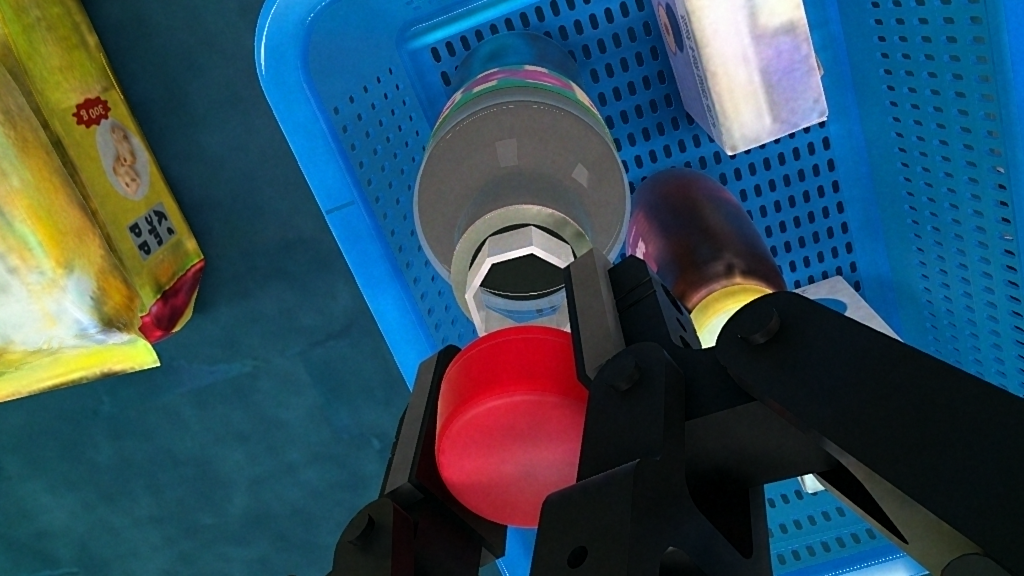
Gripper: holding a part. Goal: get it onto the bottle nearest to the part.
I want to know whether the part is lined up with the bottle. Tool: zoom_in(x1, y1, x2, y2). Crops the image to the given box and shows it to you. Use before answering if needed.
zoom_in(330, 210, 670, 550)
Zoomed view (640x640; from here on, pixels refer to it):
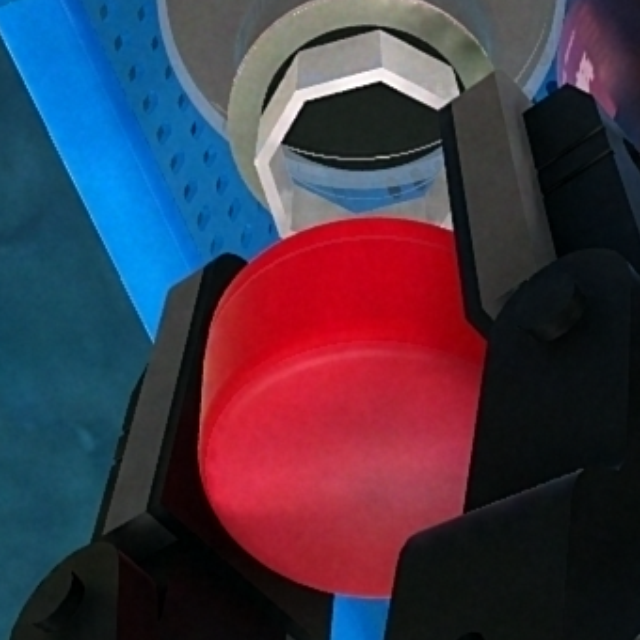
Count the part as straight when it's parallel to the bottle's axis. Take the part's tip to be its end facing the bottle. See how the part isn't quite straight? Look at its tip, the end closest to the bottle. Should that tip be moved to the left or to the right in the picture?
Left
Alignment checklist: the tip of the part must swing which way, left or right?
left
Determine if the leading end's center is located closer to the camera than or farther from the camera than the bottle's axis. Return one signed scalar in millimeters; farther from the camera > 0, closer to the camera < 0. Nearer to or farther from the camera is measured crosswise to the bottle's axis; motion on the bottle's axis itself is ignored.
2
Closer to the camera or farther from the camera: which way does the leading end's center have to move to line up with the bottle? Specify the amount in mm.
2 mm closer
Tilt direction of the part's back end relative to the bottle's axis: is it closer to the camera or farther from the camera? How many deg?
6° farther
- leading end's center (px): [378, 358]
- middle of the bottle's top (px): [367, 173]
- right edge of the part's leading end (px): [550, 355]
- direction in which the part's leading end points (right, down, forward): [0.03, -0.51, 0.86]
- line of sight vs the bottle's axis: 25°
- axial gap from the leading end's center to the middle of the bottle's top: 36 mm
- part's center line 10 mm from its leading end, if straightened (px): [381, 422]
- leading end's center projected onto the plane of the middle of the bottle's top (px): [371, 186]
